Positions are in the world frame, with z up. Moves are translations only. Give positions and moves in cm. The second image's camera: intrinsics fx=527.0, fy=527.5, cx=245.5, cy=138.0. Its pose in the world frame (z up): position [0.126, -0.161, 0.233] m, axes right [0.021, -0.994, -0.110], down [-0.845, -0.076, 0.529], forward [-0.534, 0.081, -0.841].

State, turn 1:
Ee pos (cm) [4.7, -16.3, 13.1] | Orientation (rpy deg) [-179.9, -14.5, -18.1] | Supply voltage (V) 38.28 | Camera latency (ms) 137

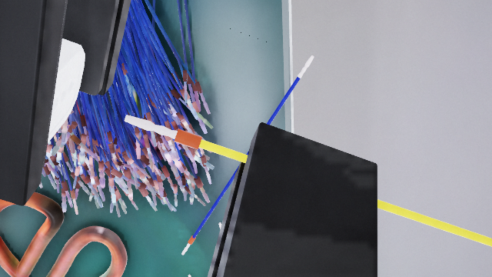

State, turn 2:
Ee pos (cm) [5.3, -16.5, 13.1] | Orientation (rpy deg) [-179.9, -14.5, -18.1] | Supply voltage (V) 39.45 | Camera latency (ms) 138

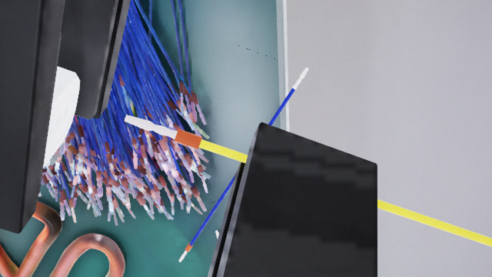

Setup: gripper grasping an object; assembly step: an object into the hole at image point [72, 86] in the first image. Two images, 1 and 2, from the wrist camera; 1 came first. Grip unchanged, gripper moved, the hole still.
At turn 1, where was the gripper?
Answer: [4.7, -16.3, 13.1]

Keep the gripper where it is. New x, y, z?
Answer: [5.3, -16.5, 13.1]
